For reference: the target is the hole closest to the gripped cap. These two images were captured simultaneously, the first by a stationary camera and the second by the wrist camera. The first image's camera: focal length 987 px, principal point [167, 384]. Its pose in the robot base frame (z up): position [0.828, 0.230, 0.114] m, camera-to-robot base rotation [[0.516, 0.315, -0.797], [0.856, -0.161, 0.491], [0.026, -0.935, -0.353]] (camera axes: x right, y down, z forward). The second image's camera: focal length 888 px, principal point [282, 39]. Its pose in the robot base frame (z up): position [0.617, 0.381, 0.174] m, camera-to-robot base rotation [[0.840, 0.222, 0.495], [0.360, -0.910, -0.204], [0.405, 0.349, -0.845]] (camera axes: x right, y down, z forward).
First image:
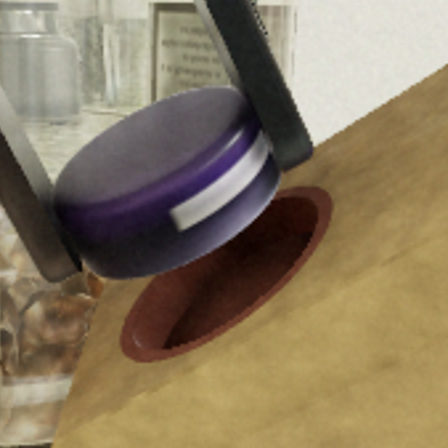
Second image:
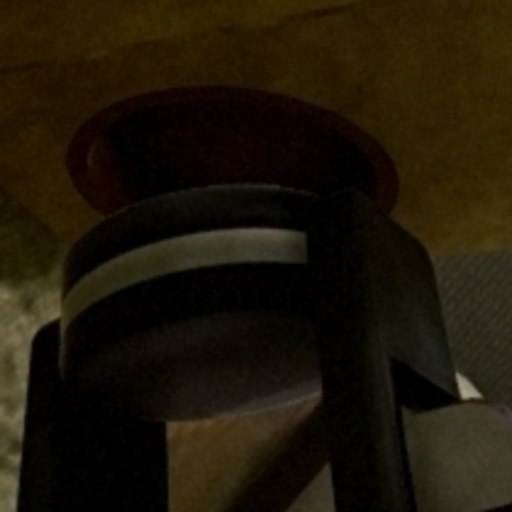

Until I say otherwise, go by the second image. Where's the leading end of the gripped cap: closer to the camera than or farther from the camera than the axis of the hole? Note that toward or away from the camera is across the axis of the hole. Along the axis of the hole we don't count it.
closer
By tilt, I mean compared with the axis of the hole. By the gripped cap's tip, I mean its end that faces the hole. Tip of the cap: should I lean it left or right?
Right.
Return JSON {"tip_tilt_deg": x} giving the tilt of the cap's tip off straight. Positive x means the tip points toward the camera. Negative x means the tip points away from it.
{"tip_tilt_deg": -2}
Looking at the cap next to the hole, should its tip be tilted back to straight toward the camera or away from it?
Its tip should be tilted back toward the camera.
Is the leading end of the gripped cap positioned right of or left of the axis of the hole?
left
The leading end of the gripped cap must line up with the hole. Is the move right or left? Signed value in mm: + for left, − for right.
-1.2
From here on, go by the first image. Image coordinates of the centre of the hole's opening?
[221, 270]
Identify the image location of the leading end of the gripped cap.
[181, 213]
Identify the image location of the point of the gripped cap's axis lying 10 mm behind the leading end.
[157, 167]
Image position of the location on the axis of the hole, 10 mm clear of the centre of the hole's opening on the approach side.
[190, 230]
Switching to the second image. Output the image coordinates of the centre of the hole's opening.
[232, 184]
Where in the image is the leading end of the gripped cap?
[214, 260]
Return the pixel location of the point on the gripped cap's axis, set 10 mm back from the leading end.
[222, 332]
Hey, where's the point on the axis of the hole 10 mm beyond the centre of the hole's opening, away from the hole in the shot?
[225, 247]
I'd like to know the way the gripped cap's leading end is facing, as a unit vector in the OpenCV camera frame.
[-0.14, -0.76, 0.63]
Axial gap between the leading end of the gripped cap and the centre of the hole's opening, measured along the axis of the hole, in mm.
12.9 mm
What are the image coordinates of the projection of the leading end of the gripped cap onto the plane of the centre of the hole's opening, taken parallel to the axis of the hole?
[224, 176]
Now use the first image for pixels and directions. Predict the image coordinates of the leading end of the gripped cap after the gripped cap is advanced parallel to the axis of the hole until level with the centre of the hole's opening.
[221, 265]
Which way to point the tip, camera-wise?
Toward the camera.
